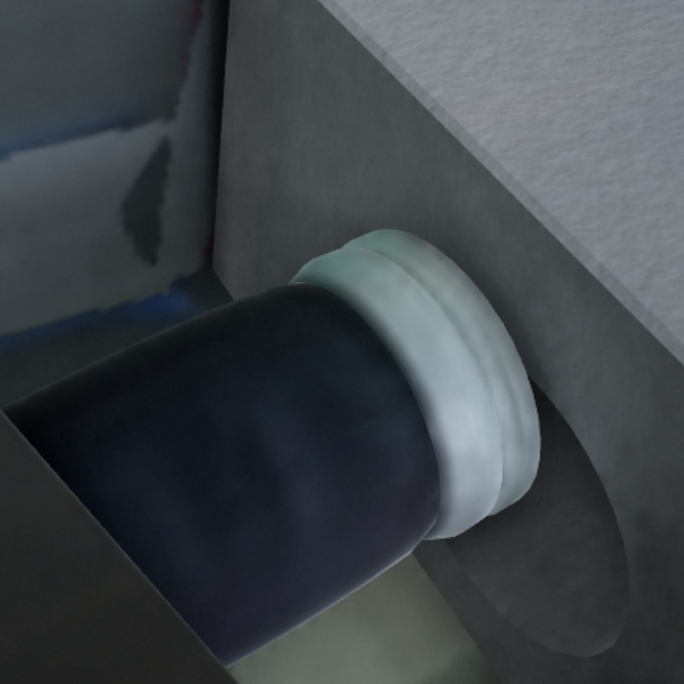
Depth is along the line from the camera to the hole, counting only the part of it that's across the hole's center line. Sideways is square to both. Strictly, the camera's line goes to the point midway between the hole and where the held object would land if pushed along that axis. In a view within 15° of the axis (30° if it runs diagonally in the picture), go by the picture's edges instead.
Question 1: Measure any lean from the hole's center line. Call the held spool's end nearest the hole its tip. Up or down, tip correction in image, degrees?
Down 3°
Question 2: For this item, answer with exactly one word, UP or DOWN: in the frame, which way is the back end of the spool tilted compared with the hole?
DOWN
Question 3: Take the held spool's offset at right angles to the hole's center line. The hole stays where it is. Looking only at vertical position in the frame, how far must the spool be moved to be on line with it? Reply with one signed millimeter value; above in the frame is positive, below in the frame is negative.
-9.1 mm
